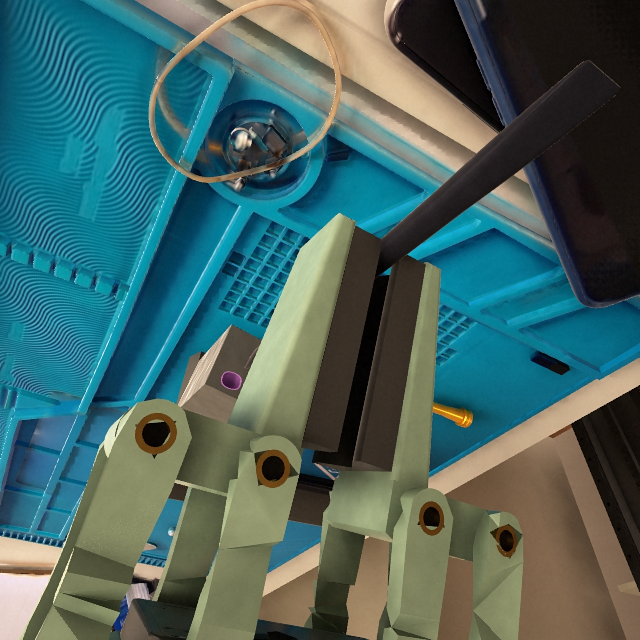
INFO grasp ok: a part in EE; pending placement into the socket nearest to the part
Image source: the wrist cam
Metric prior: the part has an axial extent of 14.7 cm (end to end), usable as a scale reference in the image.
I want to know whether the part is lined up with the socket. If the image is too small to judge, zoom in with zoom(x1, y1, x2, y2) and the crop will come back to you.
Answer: zoom(180, 330, 280, 430)
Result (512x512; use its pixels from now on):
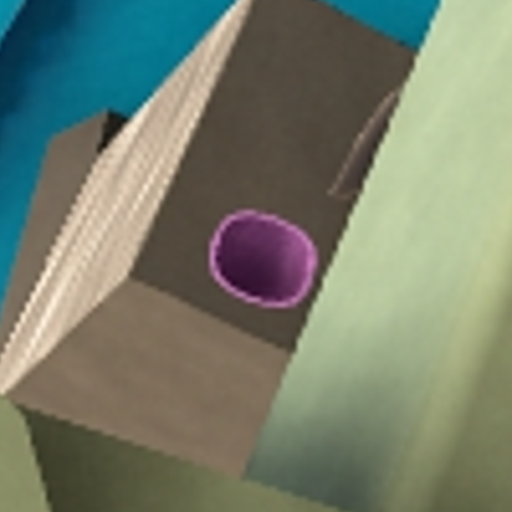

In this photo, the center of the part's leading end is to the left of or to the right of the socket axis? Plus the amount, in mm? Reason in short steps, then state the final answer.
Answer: Leading end at (333, 196), socket at (263, 259)
Gap along the axis ≈ 31.3 mm
Pushed straight in, it lands at (203, 307)
Its miss has a component of 55.5 px to the left
Scale that way ≈ 11.04 px/mm
Offset = 55.5 / 11.04 = 5.0 mm
Final answer: left, 5.0 mm

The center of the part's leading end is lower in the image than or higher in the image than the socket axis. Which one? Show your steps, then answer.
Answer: Leading end at (333, 196), socket at (263, 259)
Gap along the axis ≈ 31.3 mm
Pushed straight in, it lands at (203, 307)
Its miss has a component of 58.1 px toward the bottom of the picture
Scale that way ≈ 10.9 px/mm
Offset = 58.1 / 10.9 = 5.3 mm
Final answer: lower
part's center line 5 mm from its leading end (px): (357, 177)
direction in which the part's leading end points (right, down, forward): [-0.48, 0.37, 0.79]
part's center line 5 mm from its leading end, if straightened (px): (357, 176)
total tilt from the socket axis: 1°
